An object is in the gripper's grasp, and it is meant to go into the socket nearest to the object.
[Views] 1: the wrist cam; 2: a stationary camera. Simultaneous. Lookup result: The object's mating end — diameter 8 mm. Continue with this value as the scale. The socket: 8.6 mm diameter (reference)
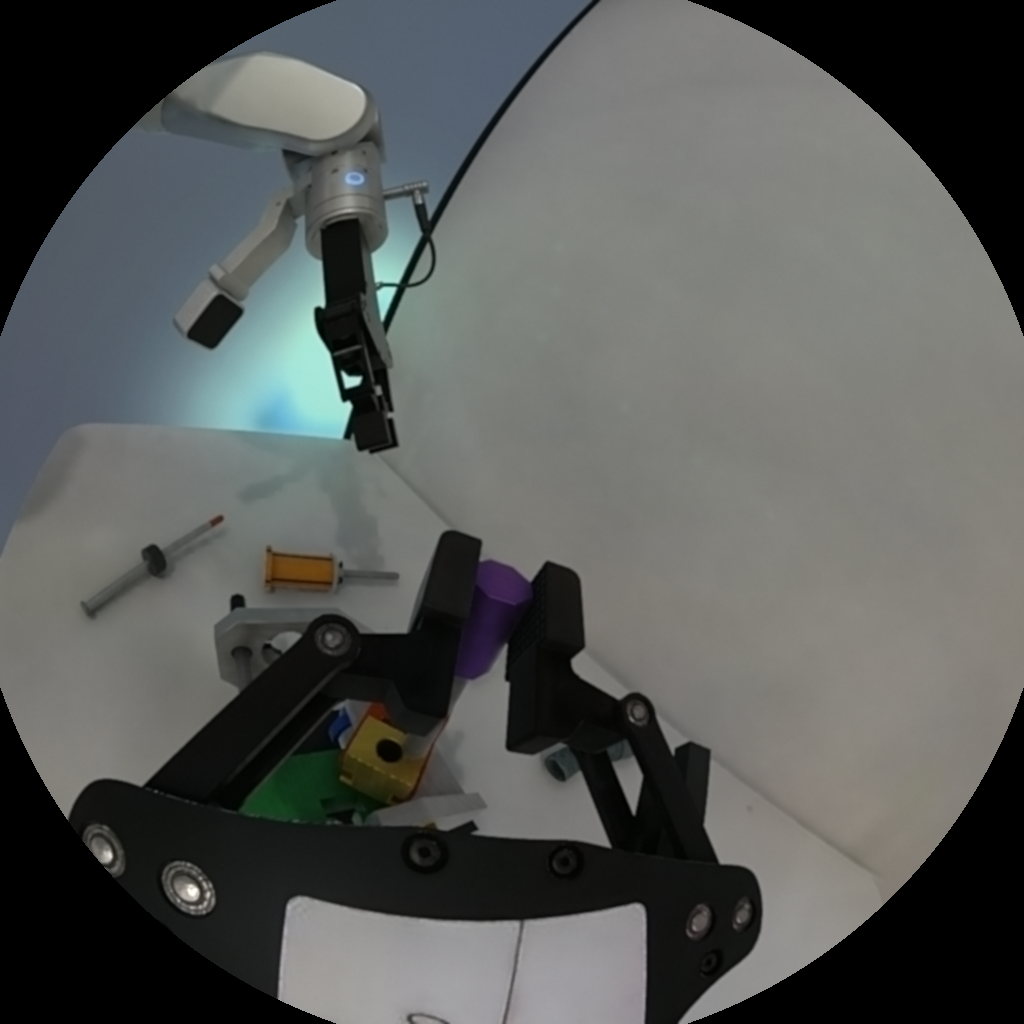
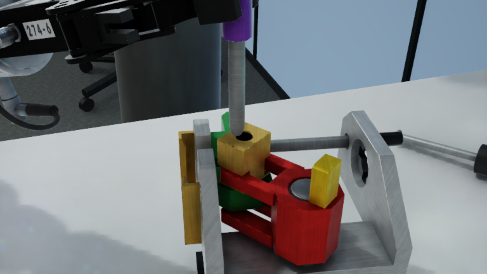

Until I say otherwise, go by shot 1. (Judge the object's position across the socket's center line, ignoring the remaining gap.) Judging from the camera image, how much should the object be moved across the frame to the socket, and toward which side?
6.8 mm toward the left

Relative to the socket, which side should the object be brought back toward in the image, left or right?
Left

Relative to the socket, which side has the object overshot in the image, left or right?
Right
